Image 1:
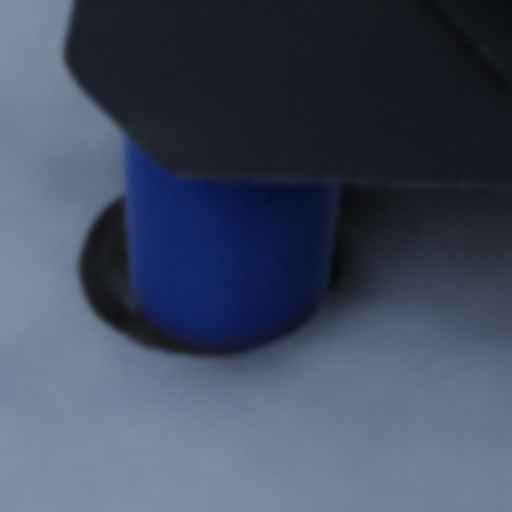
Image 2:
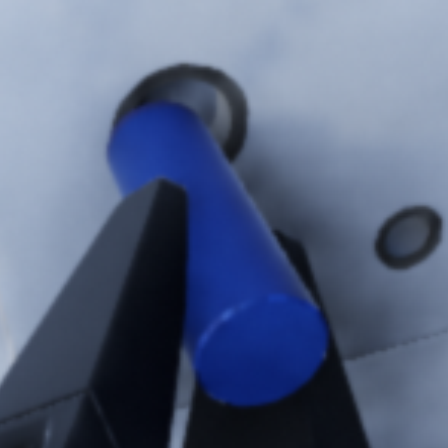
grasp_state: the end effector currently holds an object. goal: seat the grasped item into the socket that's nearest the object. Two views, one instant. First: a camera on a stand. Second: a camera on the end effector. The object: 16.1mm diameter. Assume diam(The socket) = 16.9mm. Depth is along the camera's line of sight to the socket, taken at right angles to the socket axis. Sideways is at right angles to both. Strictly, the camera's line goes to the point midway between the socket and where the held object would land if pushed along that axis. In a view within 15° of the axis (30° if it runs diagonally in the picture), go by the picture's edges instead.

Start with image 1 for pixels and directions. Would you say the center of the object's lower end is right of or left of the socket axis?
Right
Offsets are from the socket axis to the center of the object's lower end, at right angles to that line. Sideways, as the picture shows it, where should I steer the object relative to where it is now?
Further left
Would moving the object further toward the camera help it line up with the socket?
No
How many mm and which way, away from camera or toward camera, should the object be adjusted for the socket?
4.0 mm away from the camera.
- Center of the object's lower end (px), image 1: (228, 278)
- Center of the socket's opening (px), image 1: (208, 256)
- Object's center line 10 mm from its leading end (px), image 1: (230, 187)
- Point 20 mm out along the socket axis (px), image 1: (199, 58)
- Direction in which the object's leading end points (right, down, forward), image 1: [0.12, 0.56, 0.82]
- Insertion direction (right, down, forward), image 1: [0.15, 0.57, 0.81]
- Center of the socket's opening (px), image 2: (180, 130)
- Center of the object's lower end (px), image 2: (157, 146)
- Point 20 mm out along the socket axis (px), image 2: (220, 192)
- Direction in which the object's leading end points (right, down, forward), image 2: [-0.22, -0.49, 0.85]
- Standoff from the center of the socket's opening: 1.4 mm
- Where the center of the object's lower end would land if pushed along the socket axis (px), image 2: (154, 142)
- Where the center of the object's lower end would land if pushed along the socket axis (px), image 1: (229, 290)
